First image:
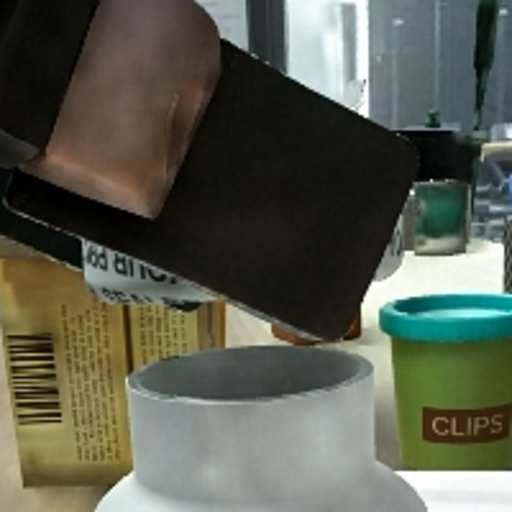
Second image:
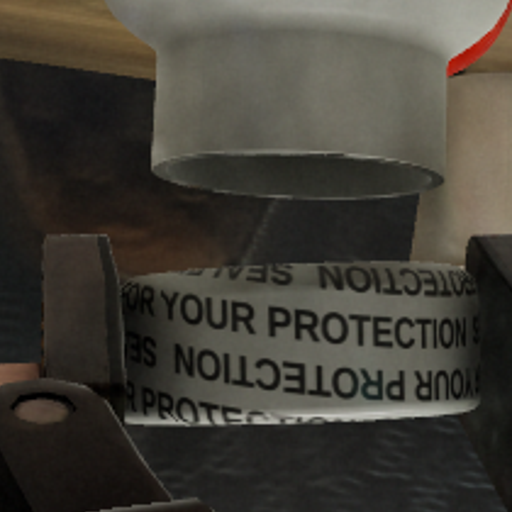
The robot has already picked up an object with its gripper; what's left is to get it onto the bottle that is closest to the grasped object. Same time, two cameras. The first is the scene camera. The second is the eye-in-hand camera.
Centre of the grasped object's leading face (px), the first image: (243, 289)
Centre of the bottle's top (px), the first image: (247, 369)
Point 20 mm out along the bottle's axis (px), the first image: (239, 213)
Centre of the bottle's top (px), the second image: (297, 178)
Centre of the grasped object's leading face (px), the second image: (292, 275)
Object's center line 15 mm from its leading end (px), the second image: (296, 415)
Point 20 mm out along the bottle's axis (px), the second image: (288, 363)
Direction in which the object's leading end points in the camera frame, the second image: [-0.01, -0.98, 0.20]
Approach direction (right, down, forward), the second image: [0.08, -0.97, 0.21]
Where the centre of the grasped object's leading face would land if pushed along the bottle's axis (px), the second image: (297, 178)
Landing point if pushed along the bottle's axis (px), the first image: (247, 370)
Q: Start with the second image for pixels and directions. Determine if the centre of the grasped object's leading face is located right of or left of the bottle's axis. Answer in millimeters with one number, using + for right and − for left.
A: 0.0
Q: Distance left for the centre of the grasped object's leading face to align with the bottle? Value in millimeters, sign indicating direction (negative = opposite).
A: 0.0
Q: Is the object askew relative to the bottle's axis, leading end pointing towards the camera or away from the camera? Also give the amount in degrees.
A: Towards, 2°
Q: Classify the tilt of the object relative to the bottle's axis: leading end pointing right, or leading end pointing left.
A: Left
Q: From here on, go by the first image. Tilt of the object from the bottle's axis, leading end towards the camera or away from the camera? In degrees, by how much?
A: Towards, 5°
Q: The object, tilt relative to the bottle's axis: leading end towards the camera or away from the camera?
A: Towards
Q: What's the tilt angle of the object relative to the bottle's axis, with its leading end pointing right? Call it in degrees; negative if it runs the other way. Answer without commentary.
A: 1
